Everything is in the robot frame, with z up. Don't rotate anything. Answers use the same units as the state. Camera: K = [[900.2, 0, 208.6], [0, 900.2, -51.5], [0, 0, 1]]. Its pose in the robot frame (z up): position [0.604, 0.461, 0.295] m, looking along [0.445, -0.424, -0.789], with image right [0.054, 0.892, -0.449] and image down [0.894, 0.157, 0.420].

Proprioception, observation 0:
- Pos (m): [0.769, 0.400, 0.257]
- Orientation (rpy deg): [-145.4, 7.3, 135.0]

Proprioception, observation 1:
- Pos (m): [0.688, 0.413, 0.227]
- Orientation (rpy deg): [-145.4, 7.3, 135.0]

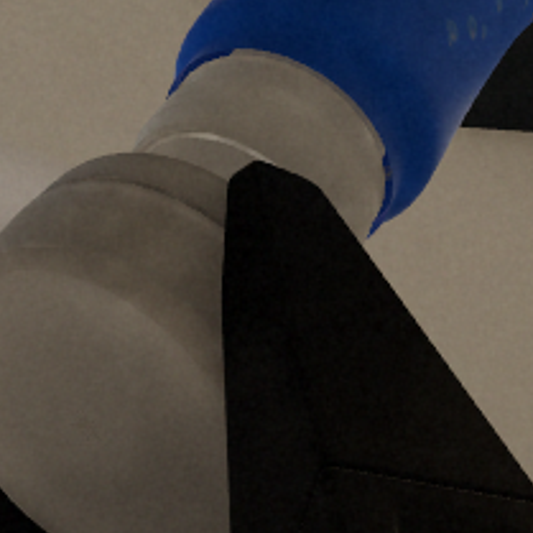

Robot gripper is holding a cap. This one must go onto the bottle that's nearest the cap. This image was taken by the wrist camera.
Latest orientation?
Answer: [-145.4, 7.3, 135.0]
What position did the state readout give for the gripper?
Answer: [0.688, 0.413, 0.227]
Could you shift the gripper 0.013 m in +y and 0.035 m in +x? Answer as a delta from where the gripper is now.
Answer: [0.035, 0.013, 0.000]
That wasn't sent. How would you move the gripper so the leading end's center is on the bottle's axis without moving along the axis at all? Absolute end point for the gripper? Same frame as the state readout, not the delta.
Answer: [0.690, 0.412, 0.227]
